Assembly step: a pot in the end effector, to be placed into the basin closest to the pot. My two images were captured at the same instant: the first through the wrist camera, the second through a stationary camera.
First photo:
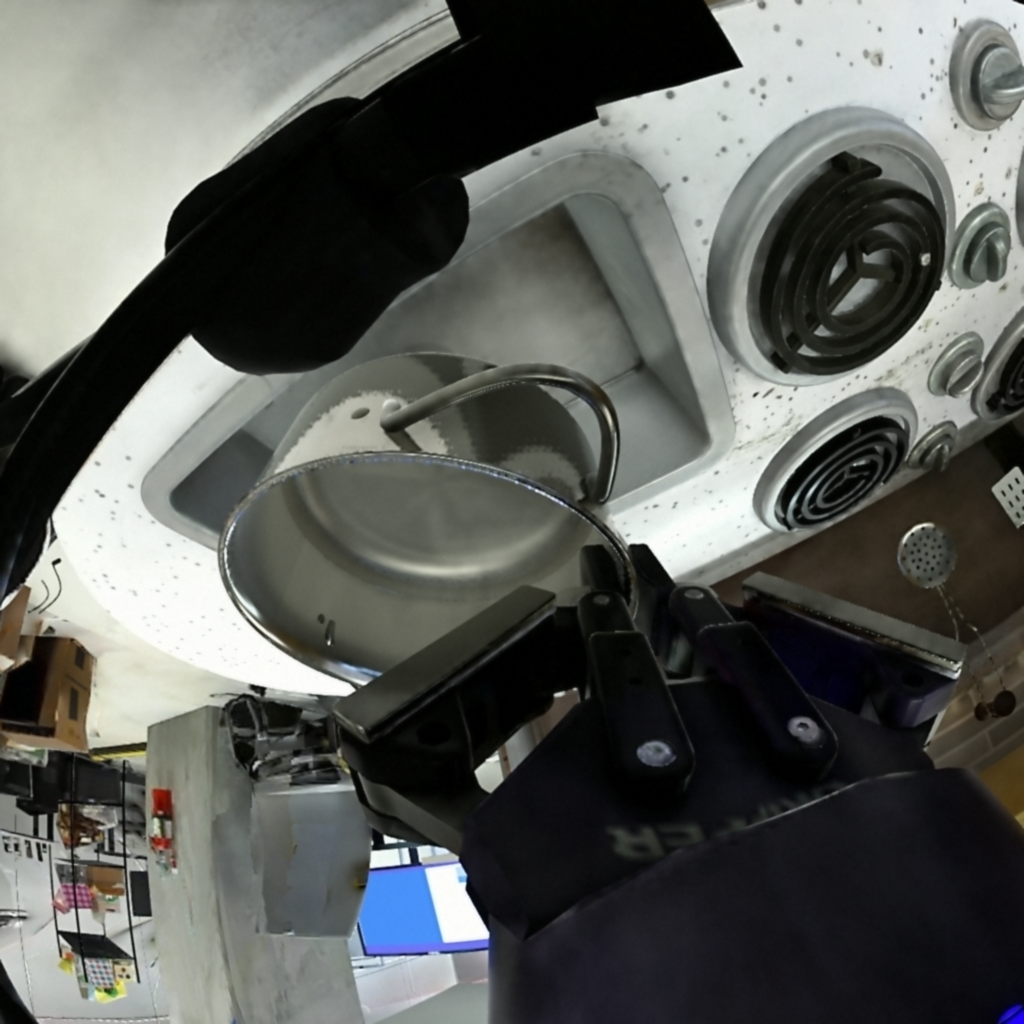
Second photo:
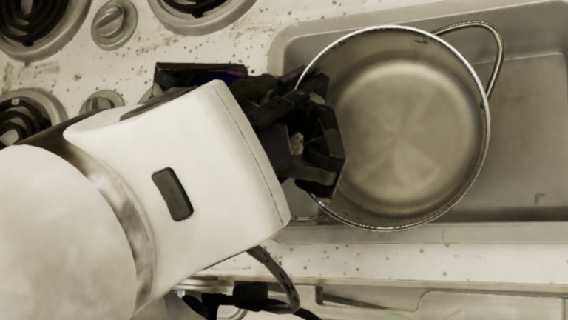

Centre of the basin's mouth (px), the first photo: (446, 472)
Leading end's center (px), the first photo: (440, 478)
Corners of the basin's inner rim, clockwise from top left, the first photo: (157, 504), (608, 177), (715, 450), (377, 613)
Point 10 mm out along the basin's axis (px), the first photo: (449, 489)
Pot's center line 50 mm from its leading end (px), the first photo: (426, 586)
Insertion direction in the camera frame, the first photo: [-0.20, -0.79, 0.58]
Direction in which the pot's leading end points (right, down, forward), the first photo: [0.00, -0.72, 0.69]
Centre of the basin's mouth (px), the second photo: (417, 118)
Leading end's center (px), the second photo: (398, 136)
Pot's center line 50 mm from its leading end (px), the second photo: (386, 129)
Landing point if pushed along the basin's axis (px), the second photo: (405, 144)
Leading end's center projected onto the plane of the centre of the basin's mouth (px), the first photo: (435, 438)
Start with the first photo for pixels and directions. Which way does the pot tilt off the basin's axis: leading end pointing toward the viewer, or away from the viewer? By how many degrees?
Away, 8°
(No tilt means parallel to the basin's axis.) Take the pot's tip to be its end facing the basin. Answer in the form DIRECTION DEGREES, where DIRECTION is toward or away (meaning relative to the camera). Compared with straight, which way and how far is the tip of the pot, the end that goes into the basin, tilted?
away 8
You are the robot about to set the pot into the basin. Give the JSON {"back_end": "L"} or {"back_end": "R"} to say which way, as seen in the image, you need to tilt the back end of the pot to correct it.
{"back_end": "R"}
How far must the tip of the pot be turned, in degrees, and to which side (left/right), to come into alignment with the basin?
11 degrees, left
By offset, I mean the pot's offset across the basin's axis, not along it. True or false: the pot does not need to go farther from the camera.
False
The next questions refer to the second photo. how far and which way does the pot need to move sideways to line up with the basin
9.6 mm right
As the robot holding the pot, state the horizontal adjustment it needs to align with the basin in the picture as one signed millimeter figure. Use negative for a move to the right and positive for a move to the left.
-9.6 mm
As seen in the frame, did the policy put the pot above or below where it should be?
Below
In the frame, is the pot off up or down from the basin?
down
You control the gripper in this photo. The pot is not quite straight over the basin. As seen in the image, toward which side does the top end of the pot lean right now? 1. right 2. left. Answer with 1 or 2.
1
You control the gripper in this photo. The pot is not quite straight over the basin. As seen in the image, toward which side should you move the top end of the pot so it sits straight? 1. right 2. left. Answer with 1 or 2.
2
